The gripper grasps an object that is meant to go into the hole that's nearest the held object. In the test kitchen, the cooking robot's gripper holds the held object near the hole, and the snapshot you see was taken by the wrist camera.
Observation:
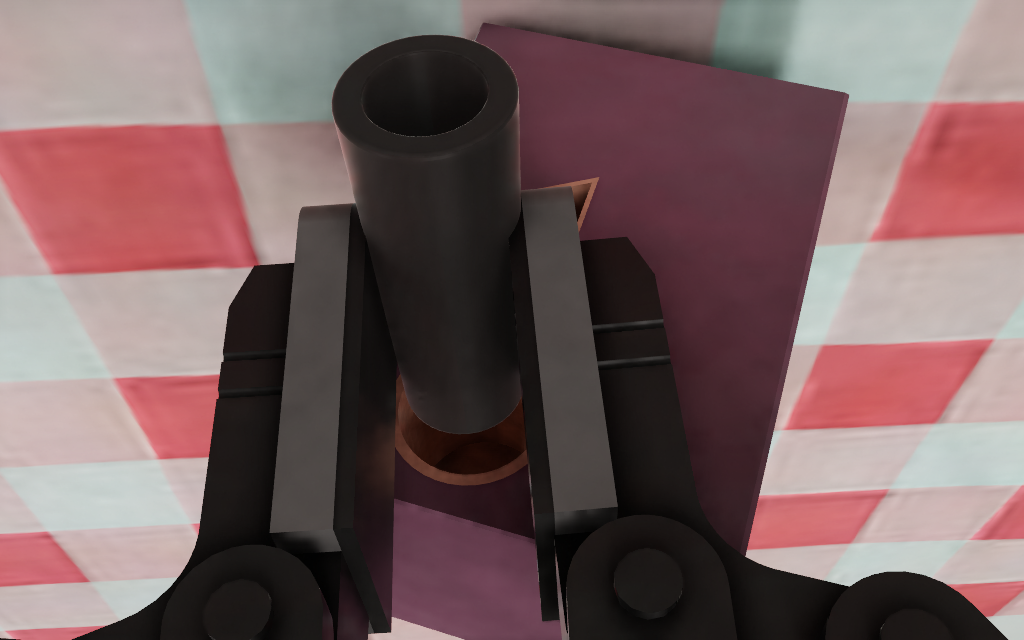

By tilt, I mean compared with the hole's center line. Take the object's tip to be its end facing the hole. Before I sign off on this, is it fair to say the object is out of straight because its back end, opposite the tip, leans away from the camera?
Yes
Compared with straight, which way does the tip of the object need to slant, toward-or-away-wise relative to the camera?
Away from the camera
